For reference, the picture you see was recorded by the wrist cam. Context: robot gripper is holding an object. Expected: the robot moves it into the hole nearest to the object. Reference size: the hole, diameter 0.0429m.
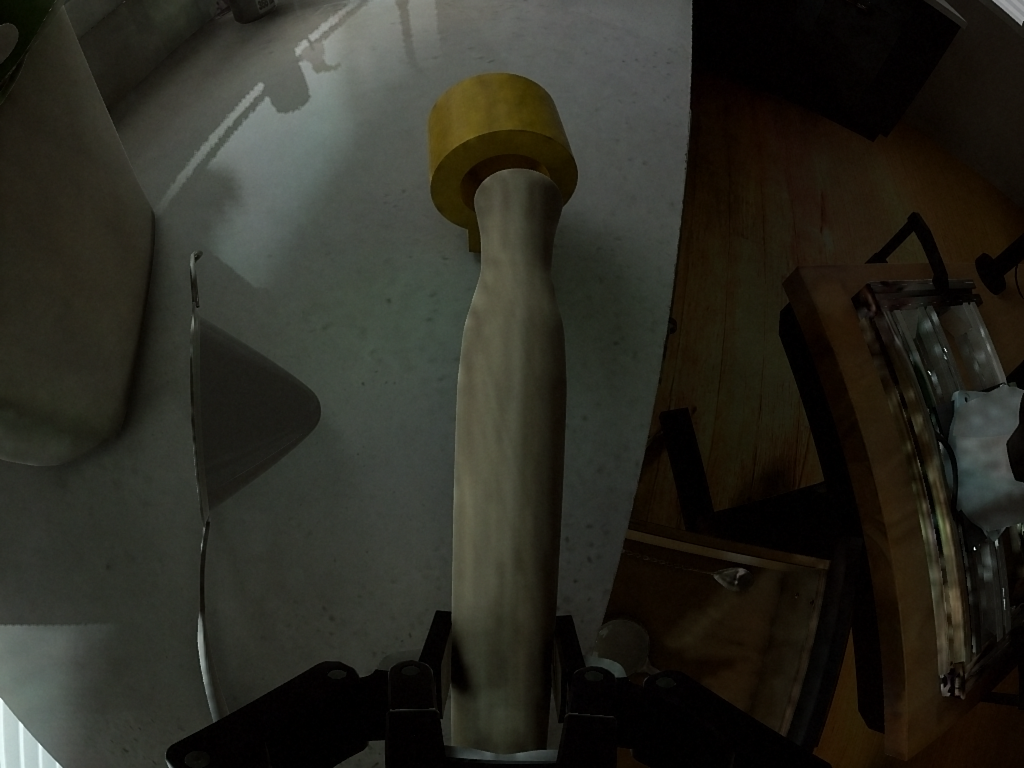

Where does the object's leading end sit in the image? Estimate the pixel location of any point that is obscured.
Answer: (519,192)
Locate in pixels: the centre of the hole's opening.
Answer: (505,187)
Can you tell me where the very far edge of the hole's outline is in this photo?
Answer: (511,216)
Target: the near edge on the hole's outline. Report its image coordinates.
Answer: (498,155)
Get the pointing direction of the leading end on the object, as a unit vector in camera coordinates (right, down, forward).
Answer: [0.03, -0.96, 0.28]
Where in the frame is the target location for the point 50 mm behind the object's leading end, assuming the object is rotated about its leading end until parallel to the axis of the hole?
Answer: (538,286)
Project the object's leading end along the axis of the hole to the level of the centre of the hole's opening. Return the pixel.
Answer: (514,171)
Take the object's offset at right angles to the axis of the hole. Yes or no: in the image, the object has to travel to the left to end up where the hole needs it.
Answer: Yes
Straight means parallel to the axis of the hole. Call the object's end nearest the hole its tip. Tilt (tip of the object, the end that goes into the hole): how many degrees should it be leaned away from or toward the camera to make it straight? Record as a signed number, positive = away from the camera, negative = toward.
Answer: 3°
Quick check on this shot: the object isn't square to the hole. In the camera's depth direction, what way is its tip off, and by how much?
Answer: Toward the camera, 3°
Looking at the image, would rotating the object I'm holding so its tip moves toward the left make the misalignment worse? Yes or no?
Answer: No
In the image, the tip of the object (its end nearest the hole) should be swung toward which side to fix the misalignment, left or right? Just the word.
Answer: left
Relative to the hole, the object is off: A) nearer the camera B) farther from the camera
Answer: A
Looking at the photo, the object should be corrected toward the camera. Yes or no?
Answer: No
